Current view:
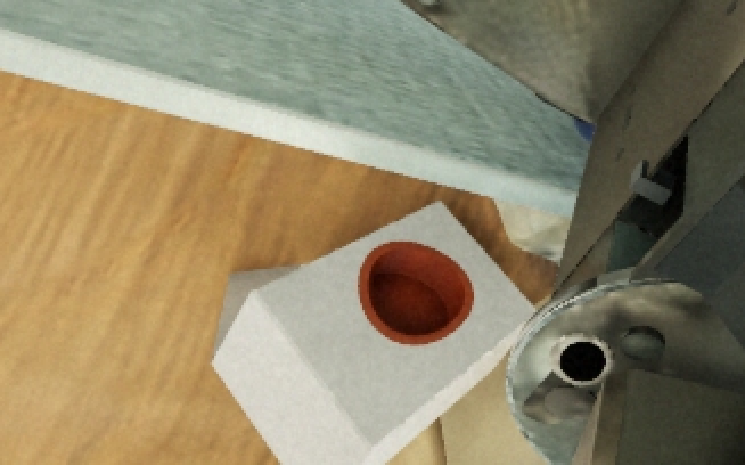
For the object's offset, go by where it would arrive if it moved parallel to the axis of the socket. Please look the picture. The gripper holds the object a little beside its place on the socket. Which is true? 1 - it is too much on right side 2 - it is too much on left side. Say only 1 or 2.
1
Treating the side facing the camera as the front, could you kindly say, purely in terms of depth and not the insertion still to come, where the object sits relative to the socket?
In front of it
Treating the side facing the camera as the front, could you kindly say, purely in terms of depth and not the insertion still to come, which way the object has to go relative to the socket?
Toward the back
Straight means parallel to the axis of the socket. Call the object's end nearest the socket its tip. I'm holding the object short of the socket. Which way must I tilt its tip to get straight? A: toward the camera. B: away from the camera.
B
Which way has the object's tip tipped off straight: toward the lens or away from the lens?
Toward the lens, by 7°.
